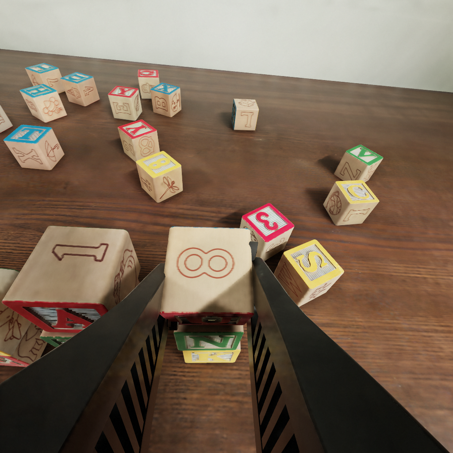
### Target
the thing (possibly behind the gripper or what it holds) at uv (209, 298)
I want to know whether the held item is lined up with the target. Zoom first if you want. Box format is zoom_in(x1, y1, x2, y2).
zoom_in(120, 210, 260, 350)
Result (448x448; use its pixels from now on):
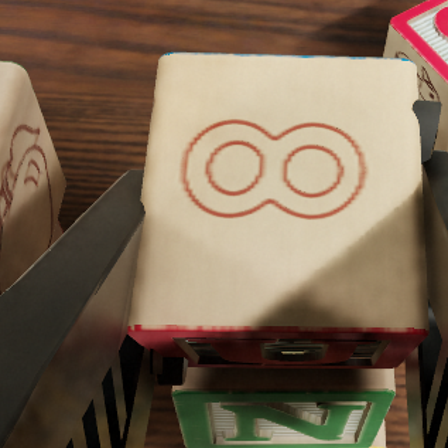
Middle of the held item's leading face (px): [286, 251]
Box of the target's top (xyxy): [170, 186, 397, 394]
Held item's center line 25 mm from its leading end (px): [284, 194]
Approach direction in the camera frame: [-0.09, 0.64, 0.76]
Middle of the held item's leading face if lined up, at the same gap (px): [288, 263]
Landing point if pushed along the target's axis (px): [285, 270]
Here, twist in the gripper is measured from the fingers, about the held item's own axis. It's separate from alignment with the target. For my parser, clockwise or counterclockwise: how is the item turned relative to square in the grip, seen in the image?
clockwise
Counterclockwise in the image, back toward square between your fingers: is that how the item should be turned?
Yes
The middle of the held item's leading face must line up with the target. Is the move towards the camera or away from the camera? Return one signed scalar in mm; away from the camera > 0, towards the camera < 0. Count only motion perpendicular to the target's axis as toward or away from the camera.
-2
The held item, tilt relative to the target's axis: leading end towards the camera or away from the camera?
Away
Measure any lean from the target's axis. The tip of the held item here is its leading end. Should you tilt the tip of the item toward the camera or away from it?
toward
